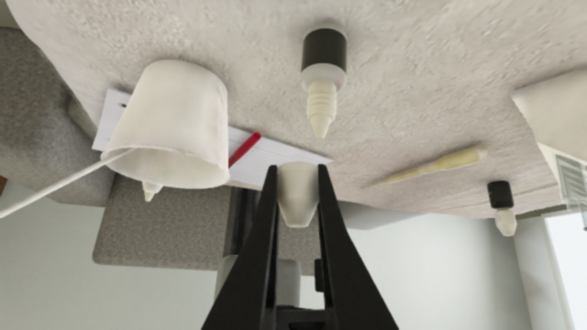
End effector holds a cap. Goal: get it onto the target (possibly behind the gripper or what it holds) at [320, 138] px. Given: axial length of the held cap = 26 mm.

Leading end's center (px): [298, 169]
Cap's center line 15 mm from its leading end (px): [297, 201]
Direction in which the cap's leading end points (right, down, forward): [0.03, -0.94, 0.35]
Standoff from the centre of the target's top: 11.9 mm
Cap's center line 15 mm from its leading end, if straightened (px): [297, 201]
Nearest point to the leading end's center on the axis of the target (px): [319, 163]
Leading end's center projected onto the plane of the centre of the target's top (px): [299, 145]
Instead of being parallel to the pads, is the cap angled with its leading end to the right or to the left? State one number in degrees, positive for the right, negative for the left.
2
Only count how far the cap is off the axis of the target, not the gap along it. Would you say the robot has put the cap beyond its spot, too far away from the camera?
Yes
